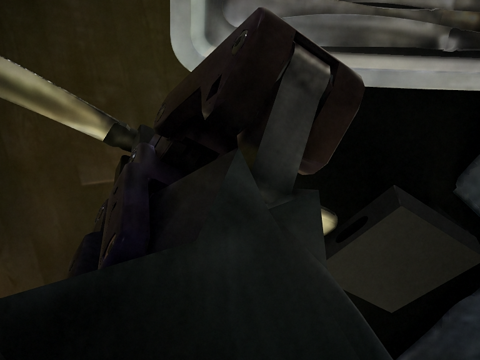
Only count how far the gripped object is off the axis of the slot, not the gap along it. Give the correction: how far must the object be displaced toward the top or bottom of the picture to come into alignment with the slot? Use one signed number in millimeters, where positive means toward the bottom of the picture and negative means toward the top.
-4.7 mm
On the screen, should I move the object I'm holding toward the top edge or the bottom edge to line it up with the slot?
top
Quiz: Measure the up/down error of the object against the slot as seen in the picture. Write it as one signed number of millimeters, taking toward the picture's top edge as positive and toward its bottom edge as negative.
-4.7 mm
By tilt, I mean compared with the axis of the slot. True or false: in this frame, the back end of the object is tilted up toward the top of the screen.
False
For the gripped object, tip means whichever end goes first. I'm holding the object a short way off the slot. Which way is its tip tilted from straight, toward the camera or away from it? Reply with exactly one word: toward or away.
away
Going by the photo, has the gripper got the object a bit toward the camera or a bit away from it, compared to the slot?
A bit away from the camera, 10.0 mm.
